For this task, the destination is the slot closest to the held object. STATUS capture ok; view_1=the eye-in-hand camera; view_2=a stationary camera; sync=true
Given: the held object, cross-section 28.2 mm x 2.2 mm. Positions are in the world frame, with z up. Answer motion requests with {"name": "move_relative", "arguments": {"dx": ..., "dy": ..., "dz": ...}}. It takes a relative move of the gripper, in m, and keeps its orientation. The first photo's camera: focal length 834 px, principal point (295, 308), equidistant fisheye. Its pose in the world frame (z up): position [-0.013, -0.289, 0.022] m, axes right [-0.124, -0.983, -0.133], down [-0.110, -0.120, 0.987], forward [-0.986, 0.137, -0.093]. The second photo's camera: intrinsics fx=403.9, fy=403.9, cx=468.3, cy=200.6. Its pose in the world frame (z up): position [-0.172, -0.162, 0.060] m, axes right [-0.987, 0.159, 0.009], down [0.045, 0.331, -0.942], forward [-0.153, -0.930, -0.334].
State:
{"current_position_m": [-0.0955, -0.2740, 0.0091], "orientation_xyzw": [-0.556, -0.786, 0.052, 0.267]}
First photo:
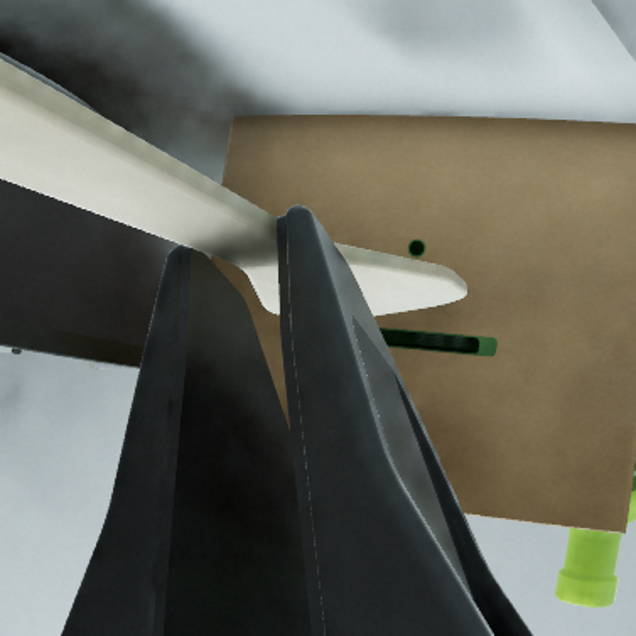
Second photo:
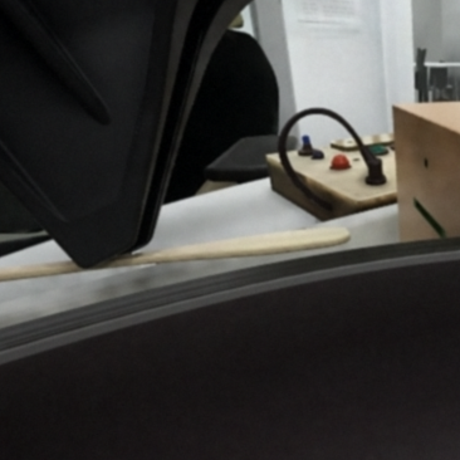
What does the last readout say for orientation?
[-0.556, -0.786, 0.052, 0.267]

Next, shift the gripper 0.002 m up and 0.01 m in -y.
{"name": "move_relative", "arguments": {"dx": 0.0000, "dy": -0.0100, "dz": 0.0020}}
